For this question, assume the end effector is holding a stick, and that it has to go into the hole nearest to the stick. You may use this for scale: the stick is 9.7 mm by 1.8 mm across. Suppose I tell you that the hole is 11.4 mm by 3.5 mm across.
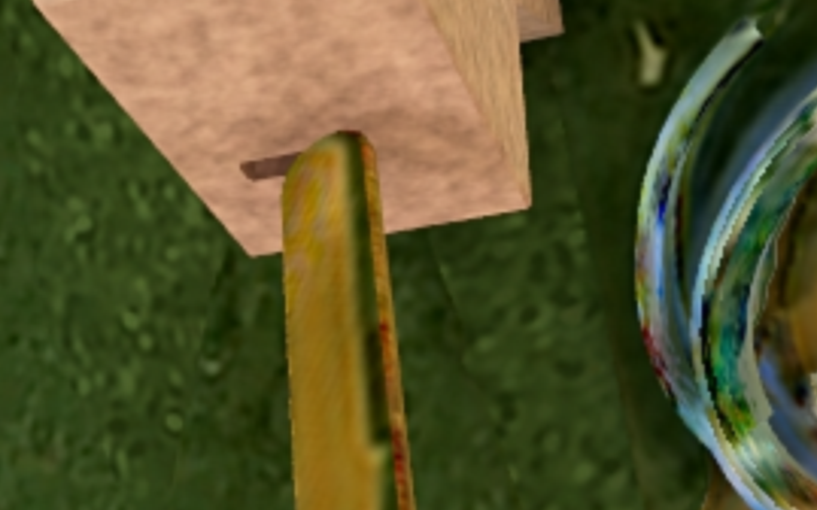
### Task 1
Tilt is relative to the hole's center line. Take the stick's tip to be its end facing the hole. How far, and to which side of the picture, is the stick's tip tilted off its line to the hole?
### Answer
3° to the left
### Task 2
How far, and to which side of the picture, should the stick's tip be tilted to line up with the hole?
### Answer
3° to the right
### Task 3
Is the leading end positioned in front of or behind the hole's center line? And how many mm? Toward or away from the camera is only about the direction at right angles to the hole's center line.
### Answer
in front, 7.9 mm
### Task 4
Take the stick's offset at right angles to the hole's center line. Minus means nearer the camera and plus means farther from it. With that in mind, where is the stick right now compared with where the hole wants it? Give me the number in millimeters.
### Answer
-7.9 mm
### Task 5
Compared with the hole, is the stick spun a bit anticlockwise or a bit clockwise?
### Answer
anticlockwise
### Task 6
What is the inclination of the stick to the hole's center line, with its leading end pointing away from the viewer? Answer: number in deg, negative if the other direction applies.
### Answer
13
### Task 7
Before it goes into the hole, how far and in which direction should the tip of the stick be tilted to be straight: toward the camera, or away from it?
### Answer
13° toward the camera
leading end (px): (324, 141)
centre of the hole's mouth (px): (300, 162)
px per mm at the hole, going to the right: 10.9
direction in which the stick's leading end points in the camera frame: [-0.08, -0.70, 0.71]
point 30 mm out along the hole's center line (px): (297, 473)
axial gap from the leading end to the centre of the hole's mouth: 2.7 mm
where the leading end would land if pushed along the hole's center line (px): (324, 115)
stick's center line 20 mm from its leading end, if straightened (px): (324, 351)
